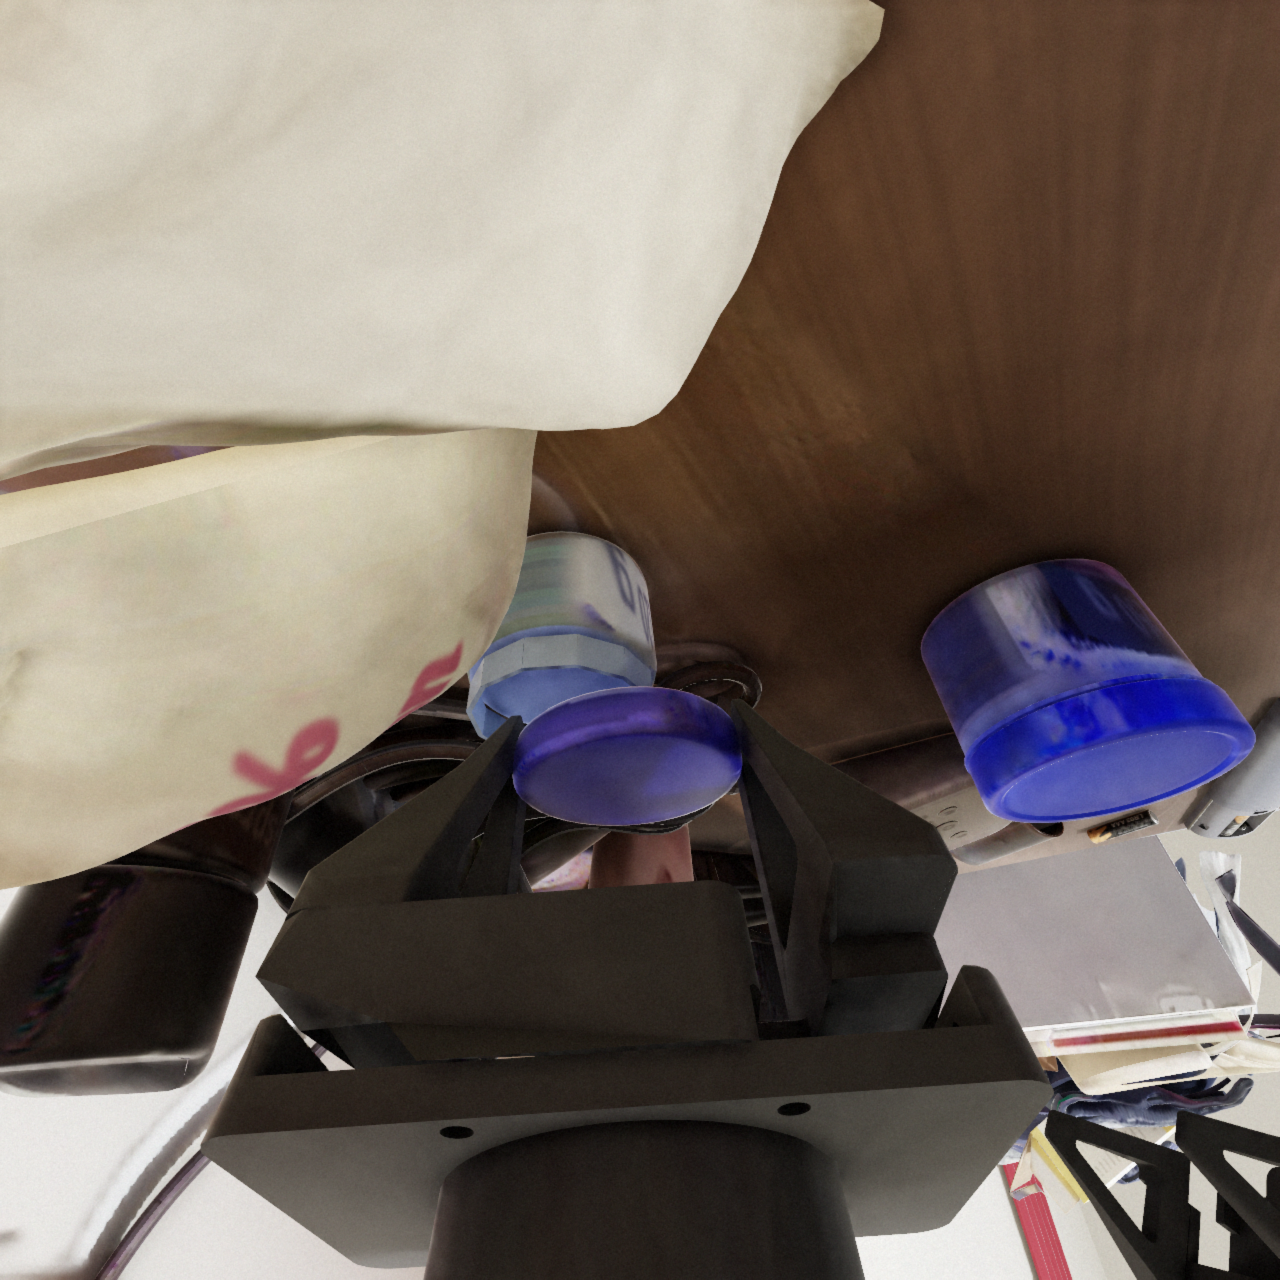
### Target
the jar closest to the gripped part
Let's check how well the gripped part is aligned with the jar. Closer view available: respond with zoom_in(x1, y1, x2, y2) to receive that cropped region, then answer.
zoom_in(250, 350, 820, 920)
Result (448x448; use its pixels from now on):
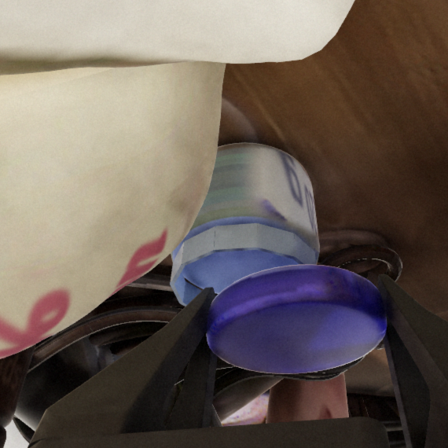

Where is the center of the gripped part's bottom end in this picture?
[297, 307]

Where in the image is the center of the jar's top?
[245, 289]

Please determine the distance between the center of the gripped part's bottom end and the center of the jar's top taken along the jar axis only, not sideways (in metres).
0.0106 m

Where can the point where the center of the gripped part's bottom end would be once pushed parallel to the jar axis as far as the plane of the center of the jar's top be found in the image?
[296, 281]

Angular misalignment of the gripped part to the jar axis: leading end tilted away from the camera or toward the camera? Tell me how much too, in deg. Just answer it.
0°

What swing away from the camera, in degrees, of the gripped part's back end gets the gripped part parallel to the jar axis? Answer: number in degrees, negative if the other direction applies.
0

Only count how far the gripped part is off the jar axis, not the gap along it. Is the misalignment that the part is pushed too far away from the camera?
No

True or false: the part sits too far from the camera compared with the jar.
False
